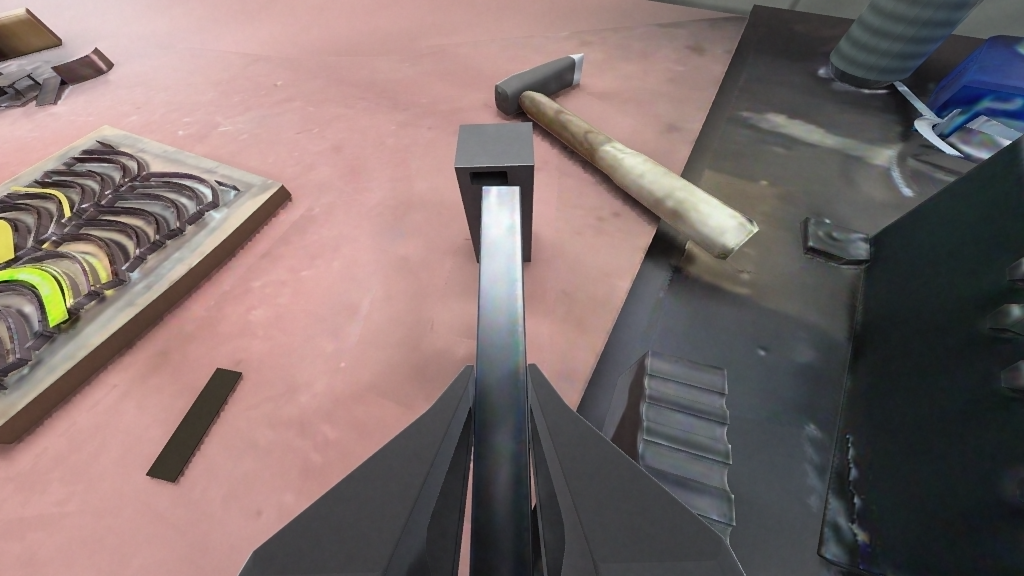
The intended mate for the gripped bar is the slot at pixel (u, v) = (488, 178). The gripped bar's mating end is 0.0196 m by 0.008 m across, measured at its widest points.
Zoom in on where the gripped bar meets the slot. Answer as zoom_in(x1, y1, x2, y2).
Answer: zoom_in(420, 120, 620, 320)
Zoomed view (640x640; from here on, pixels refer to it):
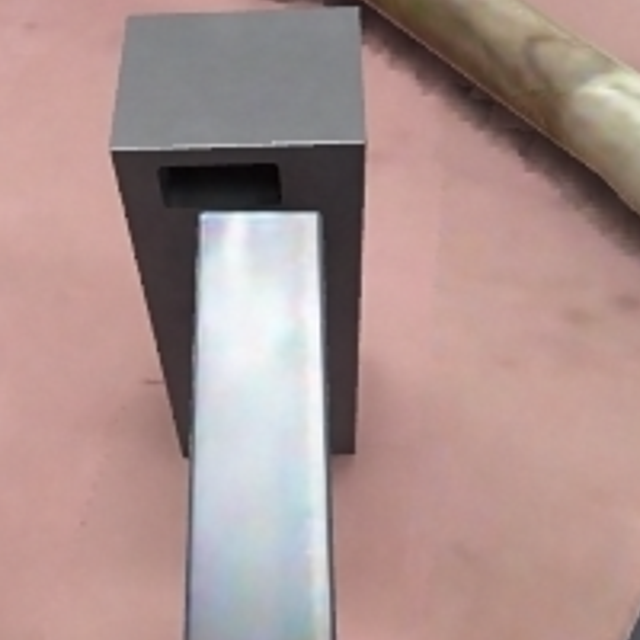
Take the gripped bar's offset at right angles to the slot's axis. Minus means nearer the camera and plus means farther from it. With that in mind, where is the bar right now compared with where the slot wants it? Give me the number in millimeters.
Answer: -4.5 mm
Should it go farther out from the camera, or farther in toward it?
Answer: Farther out from the camera, 4.5 mm.
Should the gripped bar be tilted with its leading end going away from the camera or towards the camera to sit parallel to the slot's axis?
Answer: away
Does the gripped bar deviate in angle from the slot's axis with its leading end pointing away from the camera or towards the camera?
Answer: towards
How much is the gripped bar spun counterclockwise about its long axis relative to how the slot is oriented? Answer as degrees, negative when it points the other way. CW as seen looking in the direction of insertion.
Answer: -2
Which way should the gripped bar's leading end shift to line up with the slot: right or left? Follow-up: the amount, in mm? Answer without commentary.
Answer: 7.0 mm left
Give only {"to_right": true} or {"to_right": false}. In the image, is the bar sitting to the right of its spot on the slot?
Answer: {"to_right": true}
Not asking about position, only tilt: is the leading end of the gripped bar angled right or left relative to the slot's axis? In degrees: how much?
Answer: 1° left
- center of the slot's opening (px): [220, 186]
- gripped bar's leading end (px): [261, 225]
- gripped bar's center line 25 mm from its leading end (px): [261, 355]
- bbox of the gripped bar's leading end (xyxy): [197, 207, 323, 243]
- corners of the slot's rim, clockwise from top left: [156, 166], [279, 162], [281, 205], [164, 209]
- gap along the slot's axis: 13.8 mm
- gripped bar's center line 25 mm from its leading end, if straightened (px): [258, 345]
